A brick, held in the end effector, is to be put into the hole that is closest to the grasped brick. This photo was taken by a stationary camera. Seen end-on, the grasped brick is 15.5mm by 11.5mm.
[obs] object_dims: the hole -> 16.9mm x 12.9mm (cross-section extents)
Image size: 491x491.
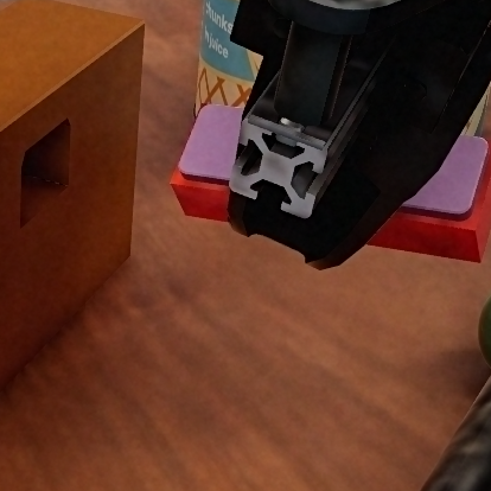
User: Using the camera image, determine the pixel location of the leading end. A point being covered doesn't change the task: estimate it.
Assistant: [191, 156]

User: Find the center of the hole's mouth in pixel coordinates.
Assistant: [46, 171]

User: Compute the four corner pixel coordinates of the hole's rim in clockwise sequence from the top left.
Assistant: [21, 154], [71, 114], [68, 186], [20, 229]

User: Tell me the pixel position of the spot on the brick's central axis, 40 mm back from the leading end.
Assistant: [438, 191]

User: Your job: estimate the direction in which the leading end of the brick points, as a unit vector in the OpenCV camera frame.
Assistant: [-0.89, -0.16, 0.42]

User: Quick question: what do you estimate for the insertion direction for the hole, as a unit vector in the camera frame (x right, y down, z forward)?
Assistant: [-0.91, -0.25, 0.34]

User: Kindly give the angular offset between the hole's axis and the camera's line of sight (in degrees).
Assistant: 66°

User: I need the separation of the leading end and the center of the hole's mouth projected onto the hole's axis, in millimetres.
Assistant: 19.6 mm

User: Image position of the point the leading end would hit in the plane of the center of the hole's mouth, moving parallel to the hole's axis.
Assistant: [81, 129]

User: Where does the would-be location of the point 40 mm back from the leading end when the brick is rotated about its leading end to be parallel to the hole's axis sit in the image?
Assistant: [437, 216]

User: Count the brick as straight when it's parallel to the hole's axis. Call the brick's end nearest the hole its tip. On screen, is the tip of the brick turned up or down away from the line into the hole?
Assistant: down

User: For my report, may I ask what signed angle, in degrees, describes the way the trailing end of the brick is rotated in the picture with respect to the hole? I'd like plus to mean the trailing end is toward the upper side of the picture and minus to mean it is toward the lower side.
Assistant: +5°

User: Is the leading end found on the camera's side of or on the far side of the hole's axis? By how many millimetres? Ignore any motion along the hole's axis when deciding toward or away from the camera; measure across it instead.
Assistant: Far side, 10.1 mm

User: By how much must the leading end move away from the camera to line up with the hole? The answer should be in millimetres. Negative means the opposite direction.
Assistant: -10.1

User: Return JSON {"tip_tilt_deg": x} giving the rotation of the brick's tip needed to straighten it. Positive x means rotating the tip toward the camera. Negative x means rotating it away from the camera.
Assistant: {"tip_tilt_deg": 5}

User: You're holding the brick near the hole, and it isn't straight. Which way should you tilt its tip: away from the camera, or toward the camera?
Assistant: toward

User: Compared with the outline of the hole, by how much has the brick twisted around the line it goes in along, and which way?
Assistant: Anticlockwise, 33°.

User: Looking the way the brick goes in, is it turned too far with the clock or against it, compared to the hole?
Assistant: Against it
